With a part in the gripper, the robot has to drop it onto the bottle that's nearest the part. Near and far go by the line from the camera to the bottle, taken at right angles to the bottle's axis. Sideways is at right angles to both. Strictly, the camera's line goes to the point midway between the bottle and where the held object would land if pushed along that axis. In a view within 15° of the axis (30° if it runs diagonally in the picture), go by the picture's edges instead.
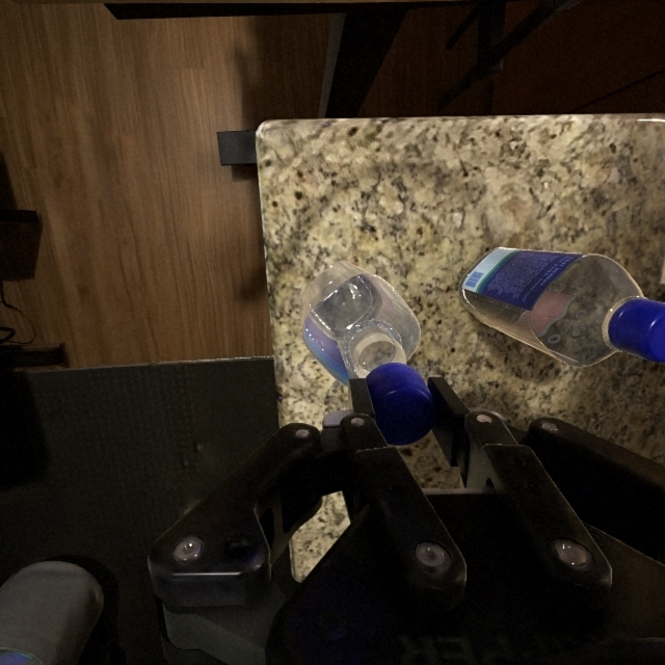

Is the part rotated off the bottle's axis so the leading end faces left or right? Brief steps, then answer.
Leading end at (392, 392)
20 mm back along its center line: (401, 416)
If it were straight, that would be at (404, 412)
The difference has a component of 4.7 px left
At about 2.42 px/mm, that's 4.7 / 2.42 = 1.9 mm
Its tail end leans asin(1.9 / 20) = 5° that way, so its leading end points right
Answer: Right

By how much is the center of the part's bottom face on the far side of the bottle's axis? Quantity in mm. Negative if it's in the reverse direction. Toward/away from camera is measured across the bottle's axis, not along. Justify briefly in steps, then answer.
Leading end at (392, 392), bottle at (380, 362)
Gap along the axis ≈ 9.0 mm
Pushed straight on, it lands at (388, 384)
Its miss has a component of 22.7 px to the far side
Scale that way ≈ 1.9 px/mm
Offset = 22.7 / 1.9 = 11.9 mm
Answer: +11.9
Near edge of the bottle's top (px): (367, 341)
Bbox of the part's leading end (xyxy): [360, 362, 425, 420]
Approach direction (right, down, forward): [-0.08, -0.26, 0.96]
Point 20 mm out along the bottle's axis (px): (390, 378)
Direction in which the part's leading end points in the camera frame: [-0.03, -0.34, 0.94]
